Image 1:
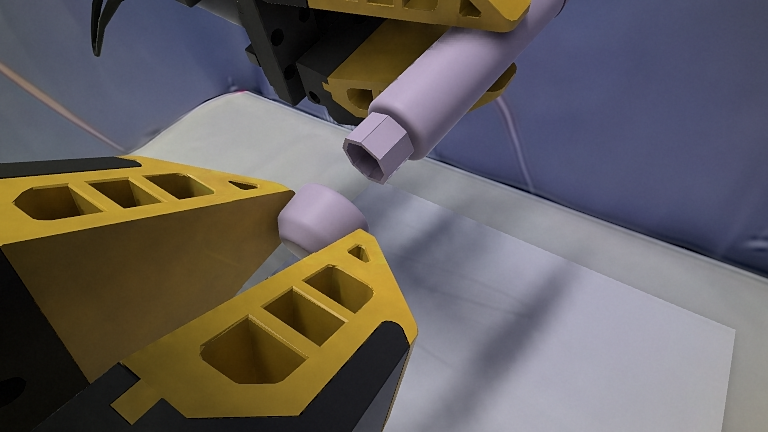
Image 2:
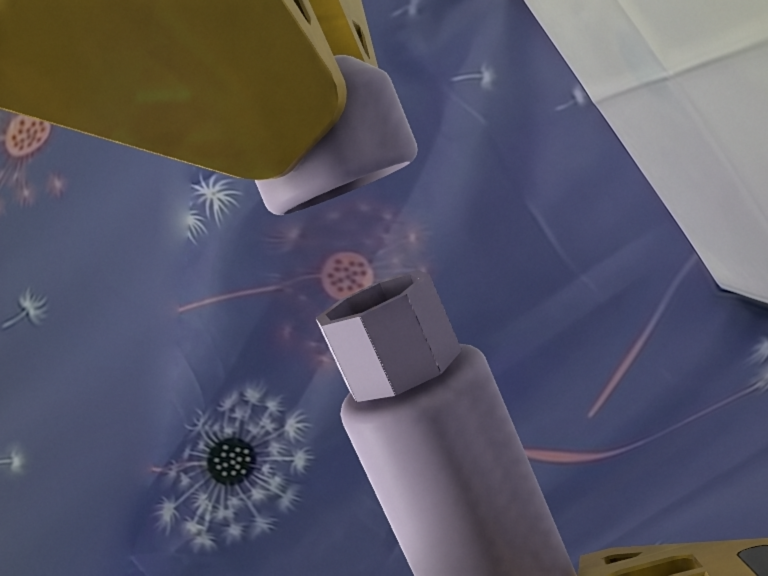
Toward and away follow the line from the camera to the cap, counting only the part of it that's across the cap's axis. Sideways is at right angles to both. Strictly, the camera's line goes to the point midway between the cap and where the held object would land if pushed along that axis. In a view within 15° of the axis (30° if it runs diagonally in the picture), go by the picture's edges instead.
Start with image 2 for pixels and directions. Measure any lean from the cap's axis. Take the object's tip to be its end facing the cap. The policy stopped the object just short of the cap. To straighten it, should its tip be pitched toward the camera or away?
Its tip should be pitched away from the camera.
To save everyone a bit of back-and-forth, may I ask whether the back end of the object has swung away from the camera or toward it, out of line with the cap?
Away
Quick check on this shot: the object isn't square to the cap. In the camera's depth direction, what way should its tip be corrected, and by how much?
Away from the camera, 7.1°
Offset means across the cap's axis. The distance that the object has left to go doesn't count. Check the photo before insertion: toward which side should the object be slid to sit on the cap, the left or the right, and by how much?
The right, 3 mm
